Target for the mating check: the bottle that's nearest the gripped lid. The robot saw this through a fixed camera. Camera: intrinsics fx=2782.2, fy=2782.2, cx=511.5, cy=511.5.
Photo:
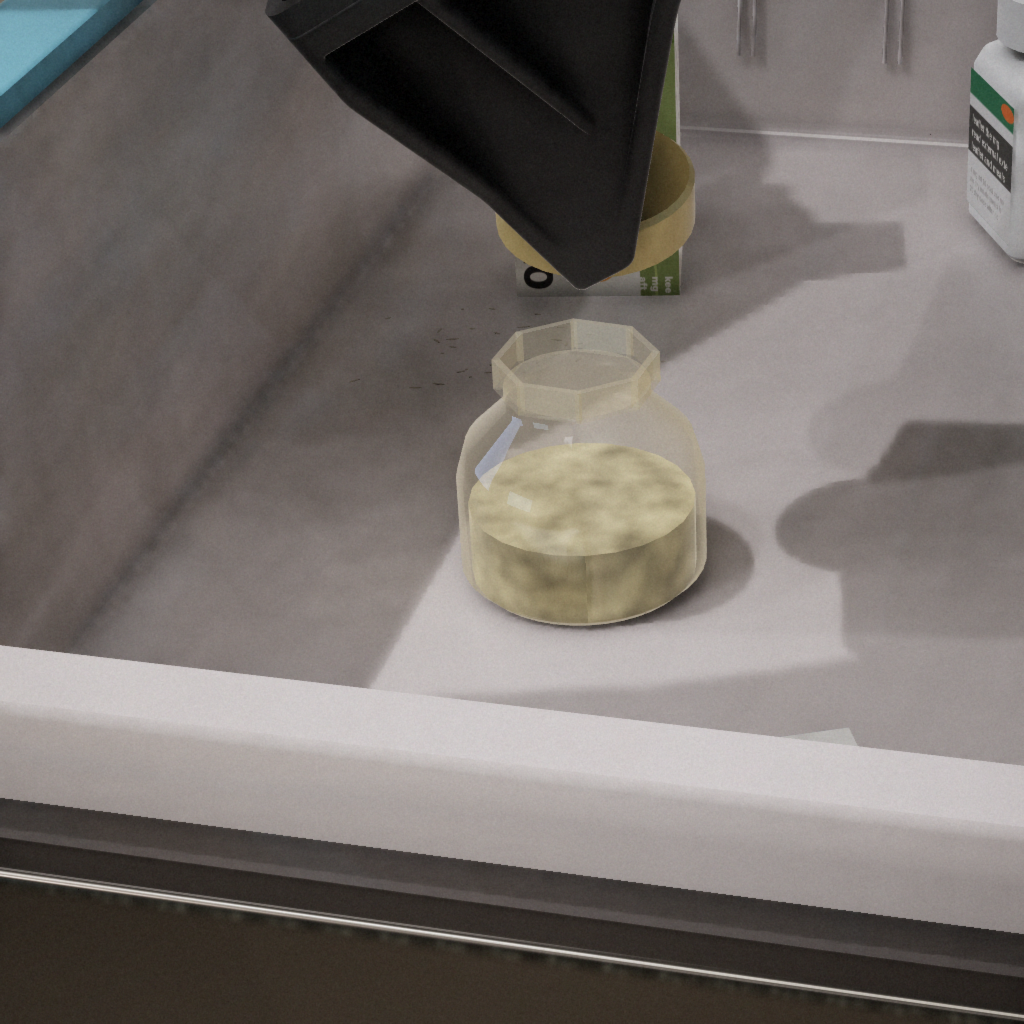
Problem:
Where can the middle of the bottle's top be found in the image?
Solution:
(575, 355)

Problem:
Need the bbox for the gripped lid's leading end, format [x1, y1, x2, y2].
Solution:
[497, 159, 695, 278]

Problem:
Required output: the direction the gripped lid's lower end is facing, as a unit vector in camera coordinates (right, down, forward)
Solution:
[0.05, 0.74, 0.67]

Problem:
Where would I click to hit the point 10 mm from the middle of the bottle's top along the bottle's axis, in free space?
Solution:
(573, 307)

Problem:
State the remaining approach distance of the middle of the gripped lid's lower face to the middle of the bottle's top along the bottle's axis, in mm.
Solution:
24.9 mm

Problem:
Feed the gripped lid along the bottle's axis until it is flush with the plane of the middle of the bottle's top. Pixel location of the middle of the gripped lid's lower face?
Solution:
(600, 337)

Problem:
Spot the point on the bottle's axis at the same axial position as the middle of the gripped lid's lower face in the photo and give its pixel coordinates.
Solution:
(570, 234)

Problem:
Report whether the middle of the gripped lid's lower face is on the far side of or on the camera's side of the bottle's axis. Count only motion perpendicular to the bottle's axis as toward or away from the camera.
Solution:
far side

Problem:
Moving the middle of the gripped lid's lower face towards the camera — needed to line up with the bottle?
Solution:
yes

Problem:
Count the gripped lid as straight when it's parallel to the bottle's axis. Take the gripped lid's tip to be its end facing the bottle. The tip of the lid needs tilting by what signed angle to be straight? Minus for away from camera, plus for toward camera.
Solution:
+12°
